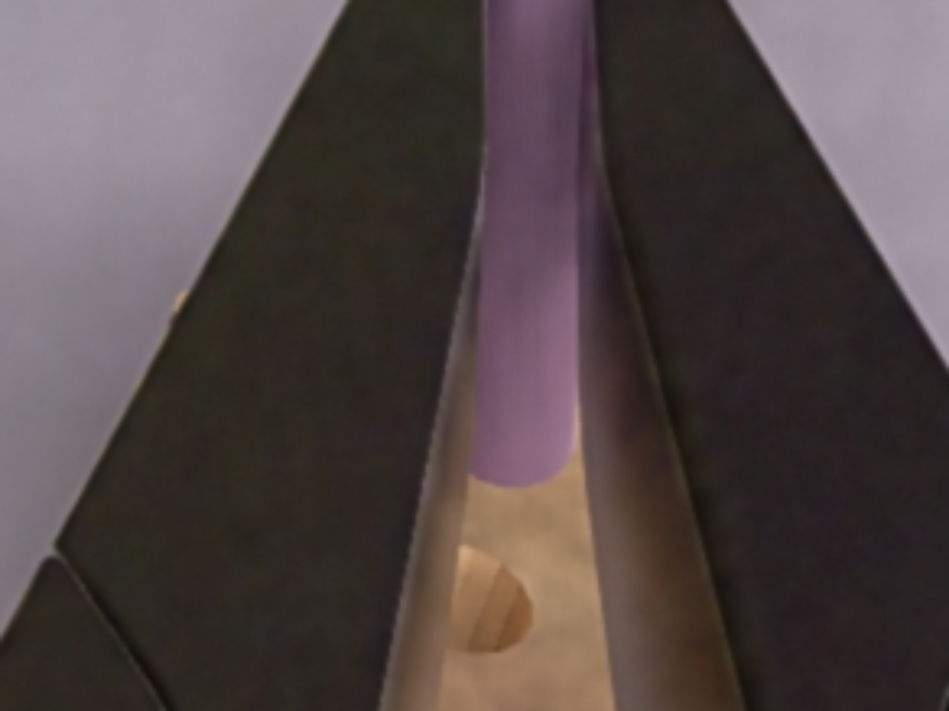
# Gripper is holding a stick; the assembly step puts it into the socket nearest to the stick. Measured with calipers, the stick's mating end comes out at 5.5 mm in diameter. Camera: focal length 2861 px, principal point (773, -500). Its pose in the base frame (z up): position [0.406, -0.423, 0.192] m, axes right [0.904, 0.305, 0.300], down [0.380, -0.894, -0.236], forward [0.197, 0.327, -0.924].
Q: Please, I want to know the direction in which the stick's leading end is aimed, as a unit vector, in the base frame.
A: [0.36, -0.68, -0.64]
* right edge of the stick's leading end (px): (572, 467)
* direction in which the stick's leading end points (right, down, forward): [-0.07, 0.89, 0.44]
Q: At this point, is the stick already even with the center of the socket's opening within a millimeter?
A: no
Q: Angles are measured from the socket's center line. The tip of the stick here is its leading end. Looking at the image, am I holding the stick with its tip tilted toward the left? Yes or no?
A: No
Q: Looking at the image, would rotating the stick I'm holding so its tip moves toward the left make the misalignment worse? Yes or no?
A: No
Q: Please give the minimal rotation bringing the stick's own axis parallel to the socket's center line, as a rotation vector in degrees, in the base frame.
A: [-8, 9, -14]
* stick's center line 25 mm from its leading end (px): (532, 9)
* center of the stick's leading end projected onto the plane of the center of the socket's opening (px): (456, 600)
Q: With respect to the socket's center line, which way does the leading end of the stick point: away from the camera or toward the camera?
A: away
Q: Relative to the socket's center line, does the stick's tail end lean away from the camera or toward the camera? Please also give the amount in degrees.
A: toward, 12°
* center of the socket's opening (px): (459, 596)
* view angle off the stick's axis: 45°
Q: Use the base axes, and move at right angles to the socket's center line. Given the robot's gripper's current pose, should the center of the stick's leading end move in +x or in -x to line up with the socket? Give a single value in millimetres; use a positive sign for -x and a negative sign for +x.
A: -0.1
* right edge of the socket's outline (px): (531, 626)
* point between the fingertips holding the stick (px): (512, 8)
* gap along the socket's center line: 8.4 mm
